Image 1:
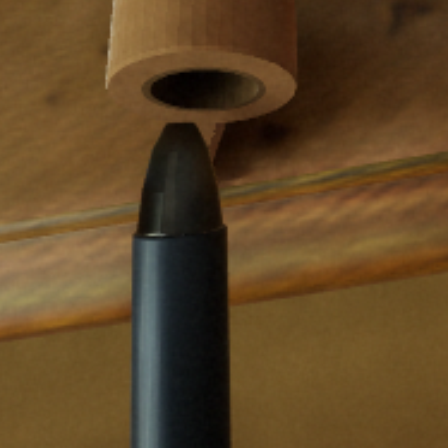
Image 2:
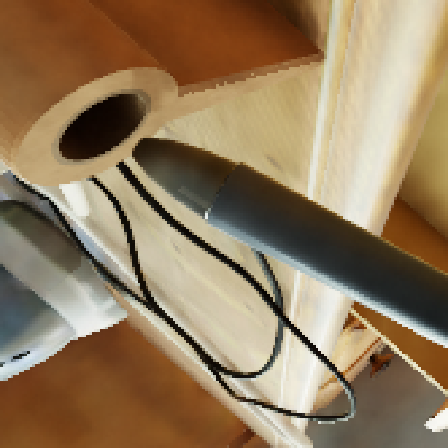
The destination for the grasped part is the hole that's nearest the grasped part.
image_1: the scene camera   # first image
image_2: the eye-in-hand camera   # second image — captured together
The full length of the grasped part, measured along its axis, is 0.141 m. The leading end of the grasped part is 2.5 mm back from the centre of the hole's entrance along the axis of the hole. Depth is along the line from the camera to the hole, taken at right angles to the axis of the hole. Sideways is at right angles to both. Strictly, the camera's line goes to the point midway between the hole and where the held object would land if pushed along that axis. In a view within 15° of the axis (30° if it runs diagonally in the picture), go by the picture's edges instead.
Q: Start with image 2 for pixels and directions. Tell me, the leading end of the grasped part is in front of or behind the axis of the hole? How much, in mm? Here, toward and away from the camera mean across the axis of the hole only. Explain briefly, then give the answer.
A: Image 2: leading end at [137, 145], hole at [104, 127]
Image 1: leading end at [180, 120], hole at [205, 90]
Let g be the gap along the axis, d the offset away from image 2's camera, and s the offset downward in image 2
s ≈ -1.0 mm
In image 2 it looks 4.0 mm out along the axis: 0.89 g + 0.46 d = 4.0
In image 1 it looks -2.7 mm across the axis (right is positive): -0.82 d - 0.58 s = -2.7
Solving: g = 2.4 mm, d = 4.0 mm
Answer: behind, 4.0 mm
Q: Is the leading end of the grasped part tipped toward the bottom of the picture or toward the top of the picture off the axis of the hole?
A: down
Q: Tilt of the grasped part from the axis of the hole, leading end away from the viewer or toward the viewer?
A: toward
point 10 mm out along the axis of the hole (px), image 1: [202, 174]
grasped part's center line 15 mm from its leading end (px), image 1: [180, 255]
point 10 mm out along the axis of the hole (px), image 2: [164, 179]
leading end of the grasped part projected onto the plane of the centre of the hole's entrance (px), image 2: [122, 133]
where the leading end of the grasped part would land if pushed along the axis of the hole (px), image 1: [181, 101]
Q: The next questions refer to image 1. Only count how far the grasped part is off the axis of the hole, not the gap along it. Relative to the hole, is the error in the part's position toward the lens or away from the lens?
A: Away from the lens
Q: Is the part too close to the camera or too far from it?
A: Too far
